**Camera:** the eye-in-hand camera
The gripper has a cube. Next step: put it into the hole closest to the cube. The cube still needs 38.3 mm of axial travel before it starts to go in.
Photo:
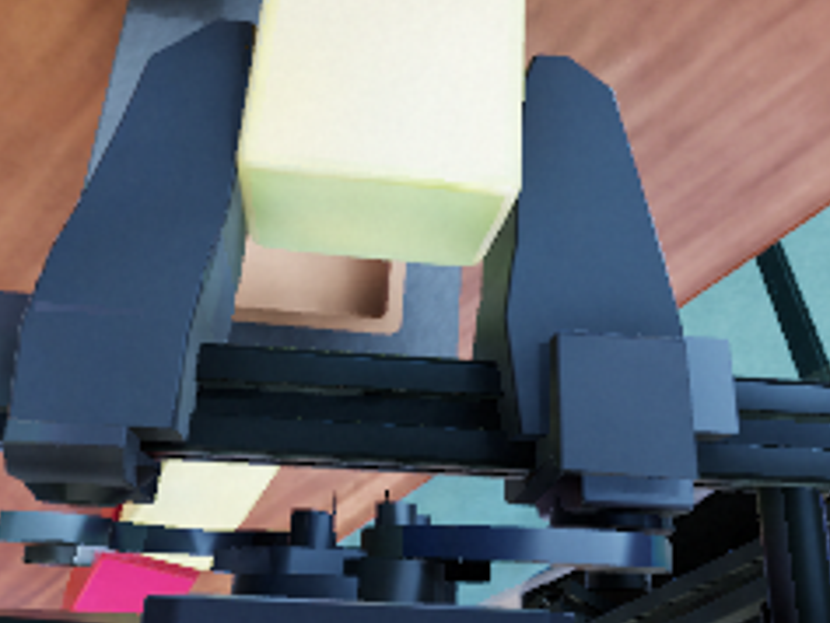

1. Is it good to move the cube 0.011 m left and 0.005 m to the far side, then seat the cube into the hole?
Yes. It's already straight, so go ahead.
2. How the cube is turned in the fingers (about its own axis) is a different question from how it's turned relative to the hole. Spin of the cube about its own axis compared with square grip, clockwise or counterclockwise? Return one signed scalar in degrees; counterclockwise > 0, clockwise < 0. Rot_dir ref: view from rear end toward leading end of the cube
-2
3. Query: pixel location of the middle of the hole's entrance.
[297, 214]
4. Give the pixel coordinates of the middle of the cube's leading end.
[375, 154]
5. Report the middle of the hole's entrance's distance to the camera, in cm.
17.2 cm
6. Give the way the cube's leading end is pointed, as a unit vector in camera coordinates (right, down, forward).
[-0.09, 0.47, 0.88]
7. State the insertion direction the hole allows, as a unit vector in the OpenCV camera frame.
[-0.09, 0.48, 0.87]
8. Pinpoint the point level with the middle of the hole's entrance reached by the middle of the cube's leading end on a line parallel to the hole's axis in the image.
[362, 244]
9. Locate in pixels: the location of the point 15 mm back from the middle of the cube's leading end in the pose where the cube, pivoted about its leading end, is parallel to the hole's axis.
[381, 105]
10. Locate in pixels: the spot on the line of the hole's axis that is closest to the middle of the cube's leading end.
[294, 118]
